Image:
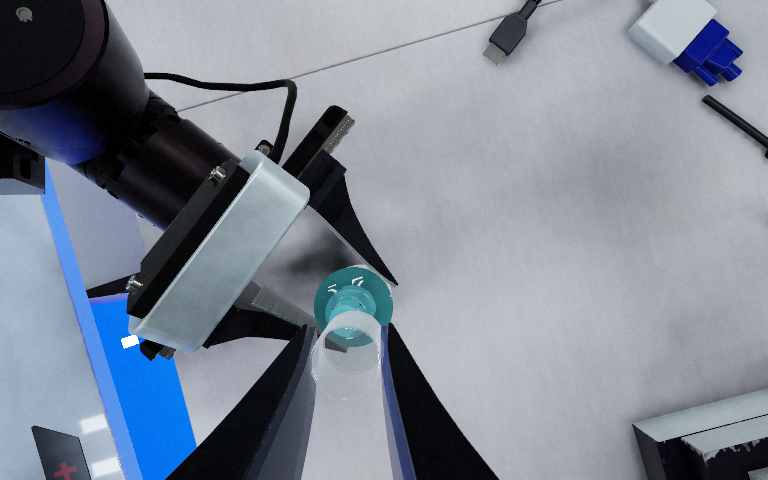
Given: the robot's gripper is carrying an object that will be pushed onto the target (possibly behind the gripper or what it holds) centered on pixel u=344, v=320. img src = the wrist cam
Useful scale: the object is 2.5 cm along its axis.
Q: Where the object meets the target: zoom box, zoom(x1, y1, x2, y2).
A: zoom(270, 280, 410, 420)
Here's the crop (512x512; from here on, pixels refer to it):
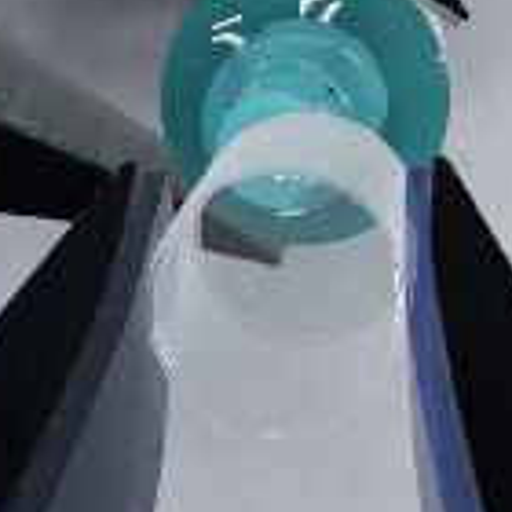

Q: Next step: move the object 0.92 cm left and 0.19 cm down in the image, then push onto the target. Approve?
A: Yes. It's already straight, so go ahead.
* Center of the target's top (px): x=271, y=149
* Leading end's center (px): x=307, y=227
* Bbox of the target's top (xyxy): [213, 90, 328, 208]
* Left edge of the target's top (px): x=212, y=149
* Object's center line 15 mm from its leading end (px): x=290, y=269
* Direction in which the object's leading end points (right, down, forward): [0.01, 0.05, 1.00]
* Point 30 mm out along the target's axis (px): x=236, y=200
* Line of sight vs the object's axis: 13 deg
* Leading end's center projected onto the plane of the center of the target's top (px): x=344, y=134
